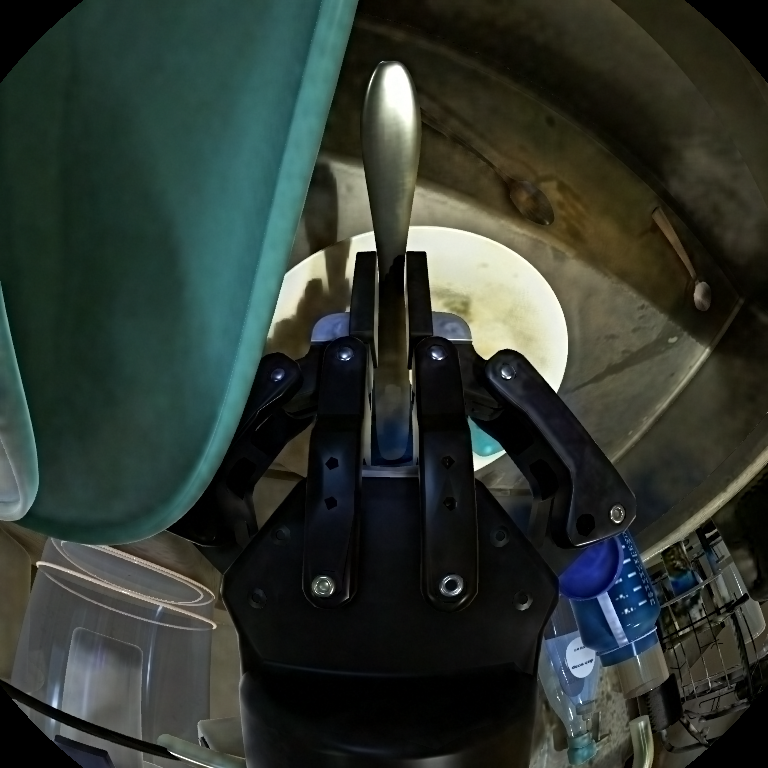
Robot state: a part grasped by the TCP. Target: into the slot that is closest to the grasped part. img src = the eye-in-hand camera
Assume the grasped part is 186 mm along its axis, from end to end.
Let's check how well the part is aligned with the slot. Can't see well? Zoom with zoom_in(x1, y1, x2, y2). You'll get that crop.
zoom_in(350, 370, 480, 500)
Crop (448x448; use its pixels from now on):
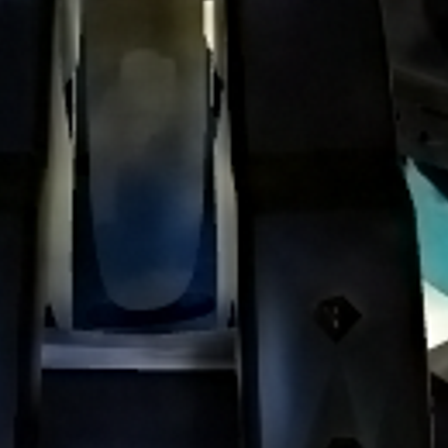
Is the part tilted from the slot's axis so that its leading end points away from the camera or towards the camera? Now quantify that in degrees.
Towards, 5°
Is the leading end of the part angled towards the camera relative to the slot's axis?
Yes
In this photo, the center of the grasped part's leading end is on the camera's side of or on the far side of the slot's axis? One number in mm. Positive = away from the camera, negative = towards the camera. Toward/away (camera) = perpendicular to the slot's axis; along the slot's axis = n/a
-0.1
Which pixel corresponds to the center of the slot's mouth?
(150, 310)
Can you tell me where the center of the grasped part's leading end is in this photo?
(147, 308)
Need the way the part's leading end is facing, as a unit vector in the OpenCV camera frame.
[0.02, 0.80, 0.60]
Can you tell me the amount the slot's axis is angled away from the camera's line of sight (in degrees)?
35°
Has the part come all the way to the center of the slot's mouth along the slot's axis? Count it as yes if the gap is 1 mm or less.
Yes
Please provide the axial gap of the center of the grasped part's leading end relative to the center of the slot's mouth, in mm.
0.6 mm
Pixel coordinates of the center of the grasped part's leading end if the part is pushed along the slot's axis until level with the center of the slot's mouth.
(147, 310)
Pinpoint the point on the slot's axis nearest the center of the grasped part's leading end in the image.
(150, 308)
